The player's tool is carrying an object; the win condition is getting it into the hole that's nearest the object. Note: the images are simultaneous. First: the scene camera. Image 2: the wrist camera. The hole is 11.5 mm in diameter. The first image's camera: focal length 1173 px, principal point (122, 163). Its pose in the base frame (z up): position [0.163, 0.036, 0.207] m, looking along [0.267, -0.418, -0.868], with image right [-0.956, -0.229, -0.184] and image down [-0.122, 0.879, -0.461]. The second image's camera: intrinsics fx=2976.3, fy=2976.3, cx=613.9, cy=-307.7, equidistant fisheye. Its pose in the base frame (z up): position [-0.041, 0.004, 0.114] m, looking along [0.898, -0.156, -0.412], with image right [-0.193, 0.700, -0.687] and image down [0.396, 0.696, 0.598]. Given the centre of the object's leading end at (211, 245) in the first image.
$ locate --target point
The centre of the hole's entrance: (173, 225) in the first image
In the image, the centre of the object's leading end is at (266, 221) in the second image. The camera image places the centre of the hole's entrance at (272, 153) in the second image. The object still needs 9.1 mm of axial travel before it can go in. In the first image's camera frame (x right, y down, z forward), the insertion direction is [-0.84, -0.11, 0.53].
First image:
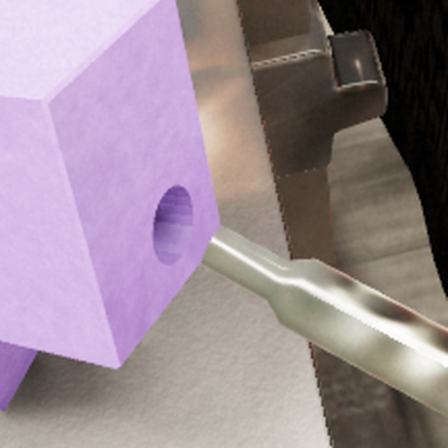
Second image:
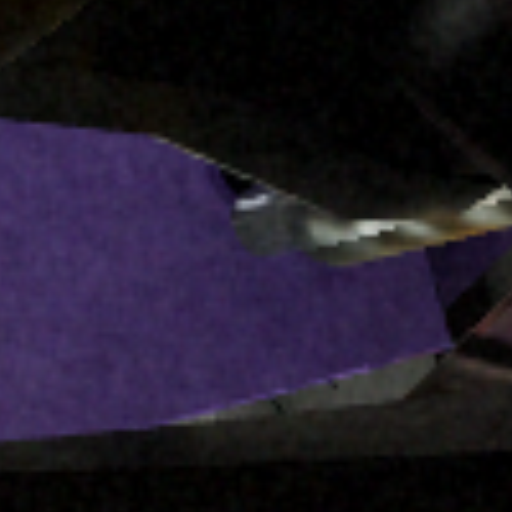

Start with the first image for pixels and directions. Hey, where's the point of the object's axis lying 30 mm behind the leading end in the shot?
(414, 355)

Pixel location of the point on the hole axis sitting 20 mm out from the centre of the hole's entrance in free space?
(302, 246)

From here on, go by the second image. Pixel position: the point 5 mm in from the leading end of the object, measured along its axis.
(292, 213)

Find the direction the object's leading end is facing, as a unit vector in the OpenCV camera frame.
[-0.51, 0.27, 0.81]

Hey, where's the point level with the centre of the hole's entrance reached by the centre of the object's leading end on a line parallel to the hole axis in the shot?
(268, 217)

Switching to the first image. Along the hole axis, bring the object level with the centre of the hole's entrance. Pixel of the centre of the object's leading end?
(154, 235)

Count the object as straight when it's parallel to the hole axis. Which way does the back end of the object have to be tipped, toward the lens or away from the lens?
Toward the lens

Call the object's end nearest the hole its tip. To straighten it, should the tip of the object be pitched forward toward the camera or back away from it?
The tip should be pitched back away from the camera.

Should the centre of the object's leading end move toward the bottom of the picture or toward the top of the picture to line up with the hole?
Up

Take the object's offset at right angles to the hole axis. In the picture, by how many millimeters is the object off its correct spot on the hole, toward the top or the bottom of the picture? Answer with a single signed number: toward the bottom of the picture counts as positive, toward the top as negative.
+1.9 mm

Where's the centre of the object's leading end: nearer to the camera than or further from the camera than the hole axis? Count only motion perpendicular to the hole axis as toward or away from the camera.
Nearer

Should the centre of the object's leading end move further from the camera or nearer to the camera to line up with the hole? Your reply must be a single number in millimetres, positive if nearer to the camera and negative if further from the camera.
-5.0
